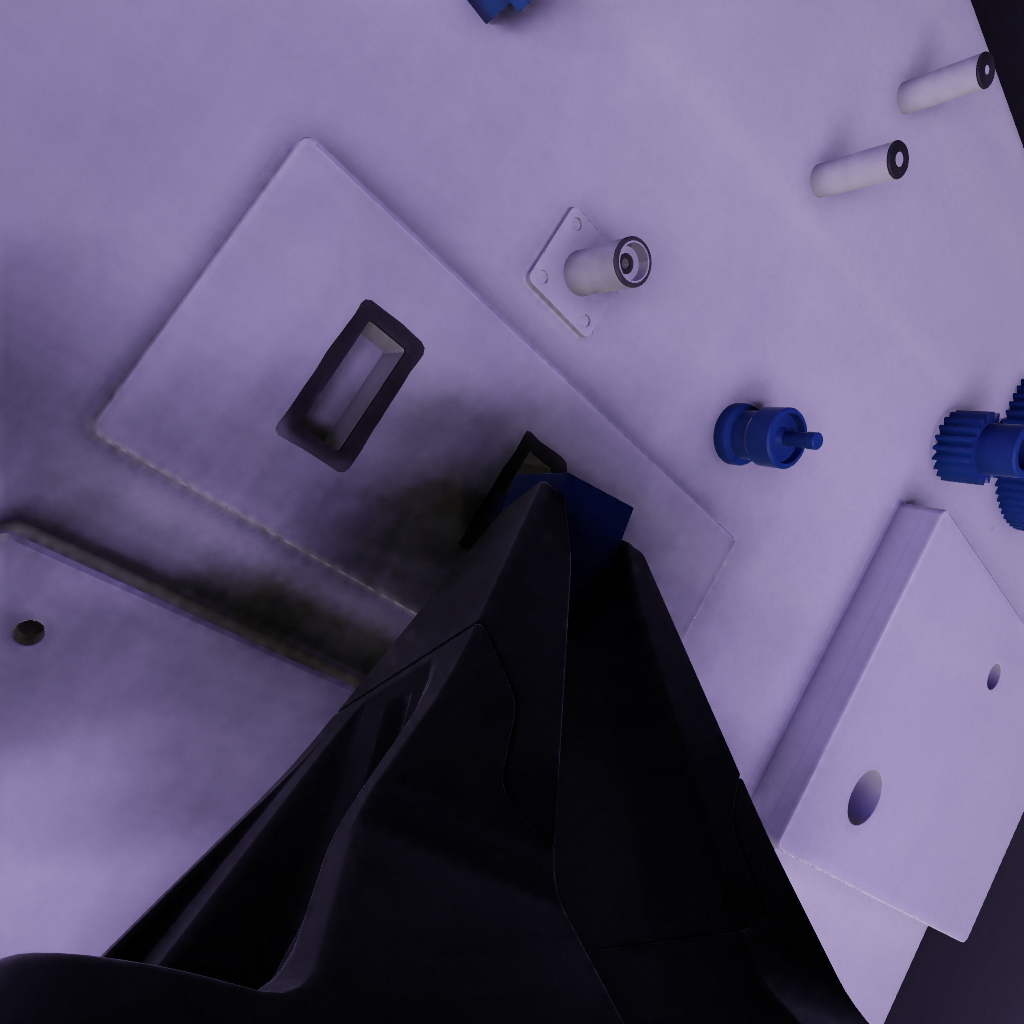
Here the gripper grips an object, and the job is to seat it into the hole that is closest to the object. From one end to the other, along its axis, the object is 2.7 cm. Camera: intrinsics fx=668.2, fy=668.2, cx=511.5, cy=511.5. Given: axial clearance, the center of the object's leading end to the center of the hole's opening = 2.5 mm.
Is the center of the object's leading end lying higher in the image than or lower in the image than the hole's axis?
Lower

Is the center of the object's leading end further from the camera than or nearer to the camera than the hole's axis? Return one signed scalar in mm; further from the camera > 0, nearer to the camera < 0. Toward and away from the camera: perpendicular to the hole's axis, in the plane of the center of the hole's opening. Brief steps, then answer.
Leading end at (495, 544), hole at (522, 506)
Gap along the axis ≈ 2.5 mm
Pushed straight in, it lands at (488, 541)
Its miss has a component of 20.5 px nearer to the camera
Scale that way ≈ 4.7 px/mm
Offset = 20.5 / 4.7 = 4.4 mm
Answer: -4.4

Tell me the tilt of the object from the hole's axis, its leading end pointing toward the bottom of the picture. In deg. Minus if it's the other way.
6

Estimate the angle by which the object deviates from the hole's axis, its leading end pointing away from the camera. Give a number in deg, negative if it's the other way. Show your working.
Leading end at (495, 544)
20 mm back along its center line: (551, 554)
If it were straight, that would be at (562, 572)
The difference has a component of 15.0 px nearer to the camera
At about 5.35 px/mm, that's 15.0 / 5.35 = 2.8 mm
Its back end leans asin(2.8 / 20) = 8° that way, so its leading end points further from the camera
Answer: 8
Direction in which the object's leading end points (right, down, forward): [-0.43, -0.03, 0.90]
